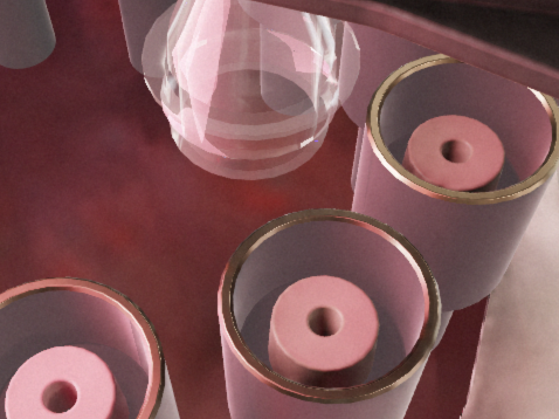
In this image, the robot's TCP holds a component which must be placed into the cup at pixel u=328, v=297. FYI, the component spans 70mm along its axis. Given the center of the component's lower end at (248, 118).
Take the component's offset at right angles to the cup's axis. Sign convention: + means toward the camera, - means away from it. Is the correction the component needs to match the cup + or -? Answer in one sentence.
The correction is +.

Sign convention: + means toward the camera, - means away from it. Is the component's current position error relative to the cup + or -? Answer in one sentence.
The error is -.

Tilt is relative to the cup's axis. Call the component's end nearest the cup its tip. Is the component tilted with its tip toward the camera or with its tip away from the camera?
It's tilted 2° with its tip toward the camera.

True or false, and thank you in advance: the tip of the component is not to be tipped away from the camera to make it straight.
False

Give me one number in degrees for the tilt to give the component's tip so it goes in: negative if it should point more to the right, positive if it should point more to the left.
-2°

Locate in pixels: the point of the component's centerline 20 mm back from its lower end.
(251, 17)

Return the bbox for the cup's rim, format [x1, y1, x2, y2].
[231, 217, 425, 386]

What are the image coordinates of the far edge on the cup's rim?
(329, 217)

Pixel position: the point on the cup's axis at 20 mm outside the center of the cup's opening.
(336, 235)

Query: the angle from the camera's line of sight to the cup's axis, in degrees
29 deg

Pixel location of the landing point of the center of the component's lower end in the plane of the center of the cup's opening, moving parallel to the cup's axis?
(251, 216)

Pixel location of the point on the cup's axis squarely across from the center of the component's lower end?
(340, 207)

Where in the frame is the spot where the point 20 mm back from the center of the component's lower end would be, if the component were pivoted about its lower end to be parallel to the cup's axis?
(246, 21)
